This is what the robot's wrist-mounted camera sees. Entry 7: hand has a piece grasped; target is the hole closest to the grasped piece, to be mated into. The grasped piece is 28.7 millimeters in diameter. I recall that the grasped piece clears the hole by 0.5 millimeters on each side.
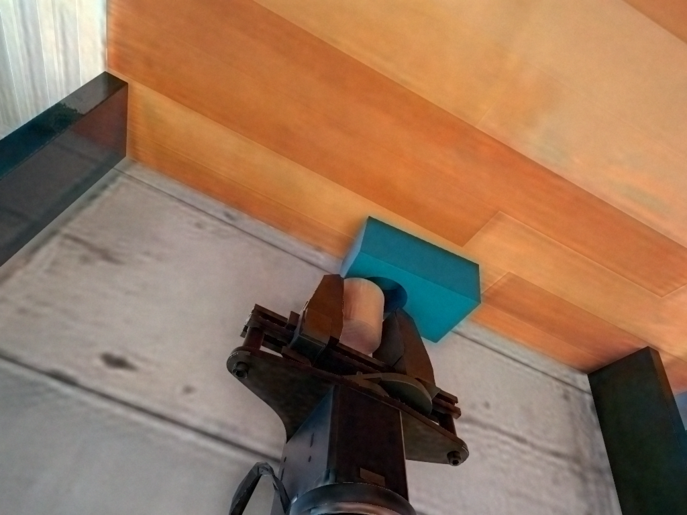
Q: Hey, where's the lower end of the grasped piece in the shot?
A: [357, 296]
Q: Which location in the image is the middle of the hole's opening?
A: [380, 295]
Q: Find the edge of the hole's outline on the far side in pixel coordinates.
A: [376, 311]
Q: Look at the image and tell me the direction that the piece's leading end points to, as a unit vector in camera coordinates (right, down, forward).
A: [0.14, -0.62, 0.77]
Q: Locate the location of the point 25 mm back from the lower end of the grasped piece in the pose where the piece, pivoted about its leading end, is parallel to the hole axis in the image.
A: [348, 335]
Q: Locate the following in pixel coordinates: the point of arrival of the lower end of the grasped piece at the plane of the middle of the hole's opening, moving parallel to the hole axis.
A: [359, 290]
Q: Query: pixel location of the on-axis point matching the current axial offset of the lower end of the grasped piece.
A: [379, 301]
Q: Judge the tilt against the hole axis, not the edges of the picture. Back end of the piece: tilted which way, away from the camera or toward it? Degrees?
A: Toward the camera, 6°
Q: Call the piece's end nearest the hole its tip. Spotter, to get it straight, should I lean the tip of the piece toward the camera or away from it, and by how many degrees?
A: Toward the camera, 6°
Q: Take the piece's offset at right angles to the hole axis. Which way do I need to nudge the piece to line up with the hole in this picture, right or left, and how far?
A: Right, 11.7 mm
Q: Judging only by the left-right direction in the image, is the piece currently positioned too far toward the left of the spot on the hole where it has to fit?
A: Yes
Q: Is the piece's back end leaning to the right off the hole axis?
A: Yes
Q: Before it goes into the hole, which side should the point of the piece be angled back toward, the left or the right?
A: It should be angled back toward the right.
